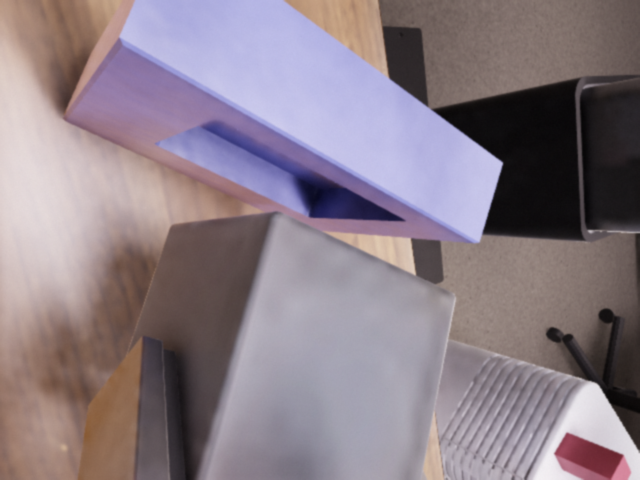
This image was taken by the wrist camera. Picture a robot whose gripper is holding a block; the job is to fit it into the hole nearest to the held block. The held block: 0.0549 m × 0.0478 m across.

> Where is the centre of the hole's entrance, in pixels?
(275, 181)

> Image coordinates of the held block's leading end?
(311, 257)

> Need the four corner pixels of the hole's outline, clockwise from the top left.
(153, 143), (216, 118), (408, 221), (309, 217)

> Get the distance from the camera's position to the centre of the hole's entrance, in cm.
13.4 cm

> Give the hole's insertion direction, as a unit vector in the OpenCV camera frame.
[0.32, -0.94, 0.14]

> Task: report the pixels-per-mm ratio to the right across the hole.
3.7

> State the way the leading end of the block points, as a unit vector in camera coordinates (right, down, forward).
[0.25, -0.94, 0.23]

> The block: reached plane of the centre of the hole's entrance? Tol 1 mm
No

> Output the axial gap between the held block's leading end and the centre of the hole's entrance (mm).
17.3

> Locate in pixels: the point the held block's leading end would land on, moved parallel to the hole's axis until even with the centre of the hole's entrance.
(334, 191)

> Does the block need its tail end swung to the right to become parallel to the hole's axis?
No

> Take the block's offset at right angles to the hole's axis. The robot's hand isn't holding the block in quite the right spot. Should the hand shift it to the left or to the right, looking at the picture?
It should shift it to the left.

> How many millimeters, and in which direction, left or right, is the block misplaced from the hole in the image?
15.2 mm, right

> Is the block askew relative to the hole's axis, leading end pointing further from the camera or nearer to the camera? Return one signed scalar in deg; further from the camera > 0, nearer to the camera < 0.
+5

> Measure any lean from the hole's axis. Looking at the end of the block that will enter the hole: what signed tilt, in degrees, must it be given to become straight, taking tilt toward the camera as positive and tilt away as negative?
5°

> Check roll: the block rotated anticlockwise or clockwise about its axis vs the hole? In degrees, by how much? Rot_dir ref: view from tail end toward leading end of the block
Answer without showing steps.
4° clockwise

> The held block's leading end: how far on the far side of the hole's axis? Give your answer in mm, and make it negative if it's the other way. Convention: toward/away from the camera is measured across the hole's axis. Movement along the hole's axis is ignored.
-11.2

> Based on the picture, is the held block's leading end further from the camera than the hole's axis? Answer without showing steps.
No
